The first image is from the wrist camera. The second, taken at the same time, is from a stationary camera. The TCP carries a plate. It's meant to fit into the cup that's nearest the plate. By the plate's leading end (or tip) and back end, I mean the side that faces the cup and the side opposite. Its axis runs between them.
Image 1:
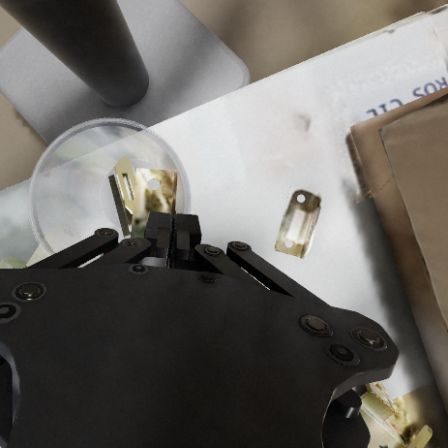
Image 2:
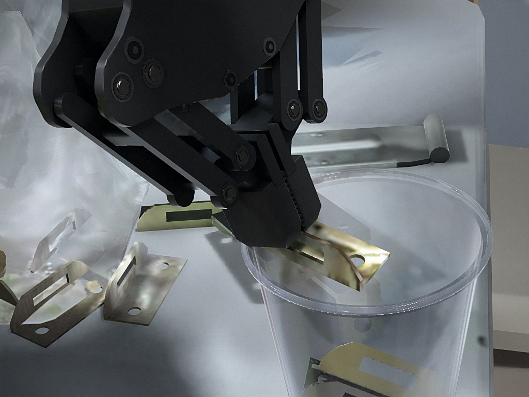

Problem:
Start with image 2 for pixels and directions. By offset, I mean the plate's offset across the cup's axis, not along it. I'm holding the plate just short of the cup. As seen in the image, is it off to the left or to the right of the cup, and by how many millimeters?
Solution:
To the left, 15.5 mm

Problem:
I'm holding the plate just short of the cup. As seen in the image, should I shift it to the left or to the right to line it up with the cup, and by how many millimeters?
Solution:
To the right, 15.5 mm

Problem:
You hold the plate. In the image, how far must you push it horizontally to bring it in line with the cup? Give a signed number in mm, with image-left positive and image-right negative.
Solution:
-15.5 mm

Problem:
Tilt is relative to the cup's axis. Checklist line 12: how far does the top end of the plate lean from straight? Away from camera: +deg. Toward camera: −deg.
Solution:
-8°

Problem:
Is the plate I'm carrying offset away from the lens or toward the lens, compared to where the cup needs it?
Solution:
It's offset toward the lens.

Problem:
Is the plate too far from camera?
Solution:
No

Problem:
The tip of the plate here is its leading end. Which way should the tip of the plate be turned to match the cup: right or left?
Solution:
Right

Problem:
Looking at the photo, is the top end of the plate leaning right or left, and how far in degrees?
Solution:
Right, 5°

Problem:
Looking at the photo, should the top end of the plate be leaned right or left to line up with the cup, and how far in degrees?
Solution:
Left, 5°
